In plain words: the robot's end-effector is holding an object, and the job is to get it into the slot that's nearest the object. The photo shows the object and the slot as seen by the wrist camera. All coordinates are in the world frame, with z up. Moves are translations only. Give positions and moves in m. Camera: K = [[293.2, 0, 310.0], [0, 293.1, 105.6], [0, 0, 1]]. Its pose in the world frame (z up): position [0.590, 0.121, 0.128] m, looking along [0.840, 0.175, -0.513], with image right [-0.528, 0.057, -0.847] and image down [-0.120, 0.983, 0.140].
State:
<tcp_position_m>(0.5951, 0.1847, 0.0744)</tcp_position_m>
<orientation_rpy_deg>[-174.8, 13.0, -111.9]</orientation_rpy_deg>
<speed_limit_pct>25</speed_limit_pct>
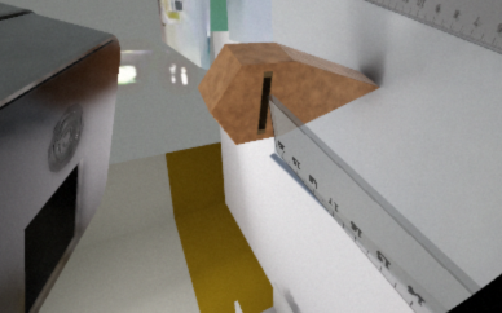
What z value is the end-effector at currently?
0.0744

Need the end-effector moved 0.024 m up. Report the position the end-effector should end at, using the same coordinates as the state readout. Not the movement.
(0.5951, 0.1847, 0.0984)
